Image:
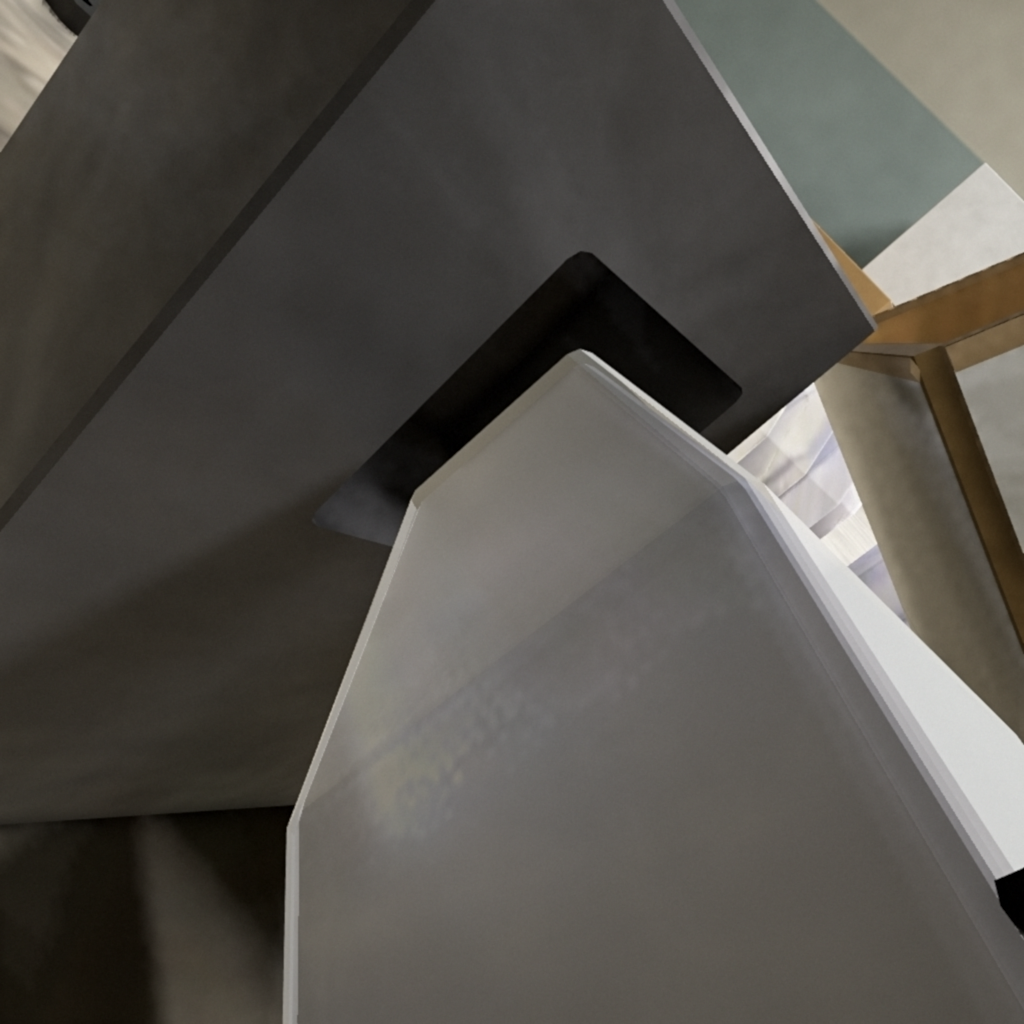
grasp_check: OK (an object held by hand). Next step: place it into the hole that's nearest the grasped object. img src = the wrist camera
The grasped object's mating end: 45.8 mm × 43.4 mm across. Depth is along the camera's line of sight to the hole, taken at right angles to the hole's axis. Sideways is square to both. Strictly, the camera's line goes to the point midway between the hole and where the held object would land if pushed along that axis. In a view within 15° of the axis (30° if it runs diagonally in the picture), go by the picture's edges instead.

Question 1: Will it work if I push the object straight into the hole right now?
Not yet. Tilt the object's back end 8° right and 21° away from the camera, pivoting on its leading end. Move the object 0.9 mm toward the camera. Then slide it straight in.
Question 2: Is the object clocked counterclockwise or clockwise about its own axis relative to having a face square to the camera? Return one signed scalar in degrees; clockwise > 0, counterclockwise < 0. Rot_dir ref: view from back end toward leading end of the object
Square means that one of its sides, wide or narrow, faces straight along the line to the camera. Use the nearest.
-25
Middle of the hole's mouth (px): (547, 451)
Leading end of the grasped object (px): (570, 490)
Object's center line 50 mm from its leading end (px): (704, 853)
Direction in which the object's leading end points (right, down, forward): [-0.17, -0.62, 0.76]
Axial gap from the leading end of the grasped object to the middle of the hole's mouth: 6.2 mm
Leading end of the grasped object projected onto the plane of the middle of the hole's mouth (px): (548, 455)
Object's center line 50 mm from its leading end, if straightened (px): (810, 865)
